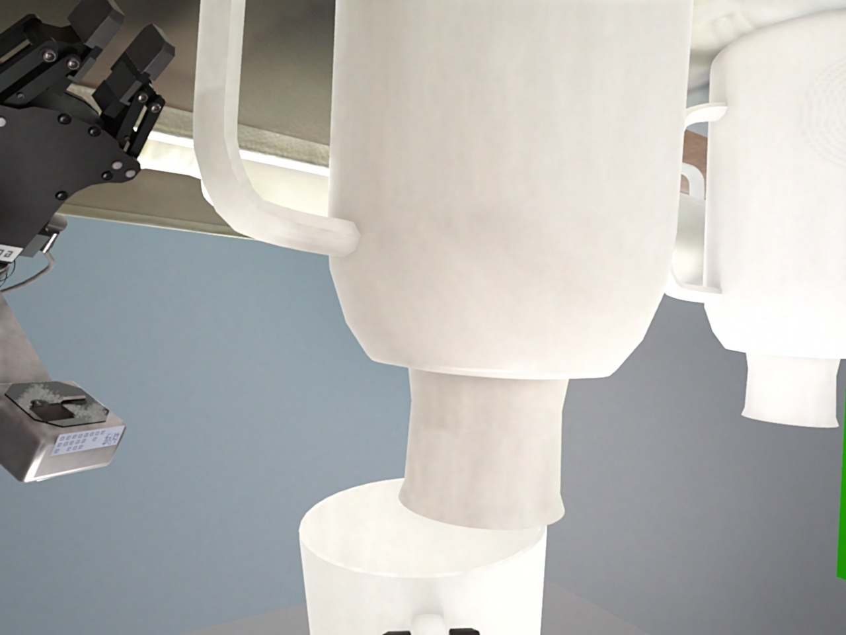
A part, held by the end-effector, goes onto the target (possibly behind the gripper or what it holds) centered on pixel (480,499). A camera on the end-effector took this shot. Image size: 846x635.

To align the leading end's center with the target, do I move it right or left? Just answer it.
Right
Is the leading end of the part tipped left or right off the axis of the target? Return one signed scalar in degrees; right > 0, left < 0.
-4
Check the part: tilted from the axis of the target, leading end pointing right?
No
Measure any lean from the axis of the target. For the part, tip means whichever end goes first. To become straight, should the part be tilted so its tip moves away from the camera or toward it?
It should be tilted so its tip moves away from the camera.
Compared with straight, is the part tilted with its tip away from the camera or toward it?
It's tilted with its tip toward the camera.
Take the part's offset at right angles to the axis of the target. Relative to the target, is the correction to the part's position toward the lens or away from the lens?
Away from the lens
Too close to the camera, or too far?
Too close.
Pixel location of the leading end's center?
(422, 516)
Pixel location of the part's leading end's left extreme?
(304, 516)
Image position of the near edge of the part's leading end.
(412, 577)
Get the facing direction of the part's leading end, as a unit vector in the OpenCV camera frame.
[-0.02, -1.00, -0.05]
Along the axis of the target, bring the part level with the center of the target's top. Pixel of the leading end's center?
(424, 497)
